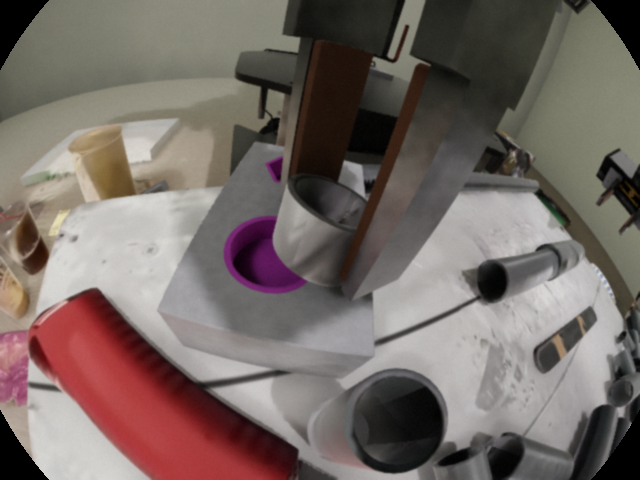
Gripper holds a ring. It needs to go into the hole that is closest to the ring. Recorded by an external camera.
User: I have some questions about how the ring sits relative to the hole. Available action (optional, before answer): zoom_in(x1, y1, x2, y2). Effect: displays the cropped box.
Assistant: zoom_in(110, 140, 410, 440)
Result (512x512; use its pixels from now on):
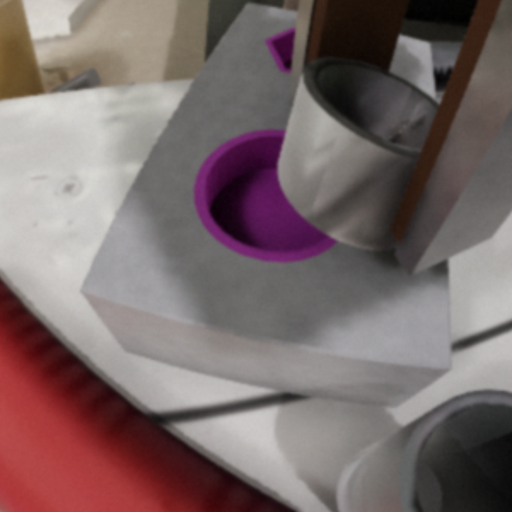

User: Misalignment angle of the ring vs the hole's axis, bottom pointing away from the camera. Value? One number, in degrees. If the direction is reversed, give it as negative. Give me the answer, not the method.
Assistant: -10.0

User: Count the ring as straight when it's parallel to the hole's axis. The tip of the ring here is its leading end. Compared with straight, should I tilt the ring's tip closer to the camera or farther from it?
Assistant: Farther from the camera.

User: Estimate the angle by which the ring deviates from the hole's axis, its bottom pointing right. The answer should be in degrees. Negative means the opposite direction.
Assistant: -7.8

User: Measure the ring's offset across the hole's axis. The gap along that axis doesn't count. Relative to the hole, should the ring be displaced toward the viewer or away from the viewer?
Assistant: Away from the viewer

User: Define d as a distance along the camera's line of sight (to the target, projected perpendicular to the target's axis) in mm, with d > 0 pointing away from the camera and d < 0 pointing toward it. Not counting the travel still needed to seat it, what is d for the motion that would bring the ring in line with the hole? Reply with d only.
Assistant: 8

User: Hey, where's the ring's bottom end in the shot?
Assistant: [350, 189]

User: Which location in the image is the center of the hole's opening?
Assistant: [277, 187]

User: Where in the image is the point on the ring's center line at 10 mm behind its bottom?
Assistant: [373, 140]

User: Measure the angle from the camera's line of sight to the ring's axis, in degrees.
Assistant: 53.2

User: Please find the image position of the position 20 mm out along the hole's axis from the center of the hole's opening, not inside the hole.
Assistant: [287, 108]

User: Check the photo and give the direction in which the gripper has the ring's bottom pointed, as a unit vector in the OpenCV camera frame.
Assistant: [-0.36, 0.75, 0.56]

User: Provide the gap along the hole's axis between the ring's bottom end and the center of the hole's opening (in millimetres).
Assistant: 13

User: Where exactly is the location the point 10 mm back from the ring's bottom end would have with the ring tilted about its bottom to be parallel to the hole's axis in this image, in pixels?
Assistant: [364, 145]
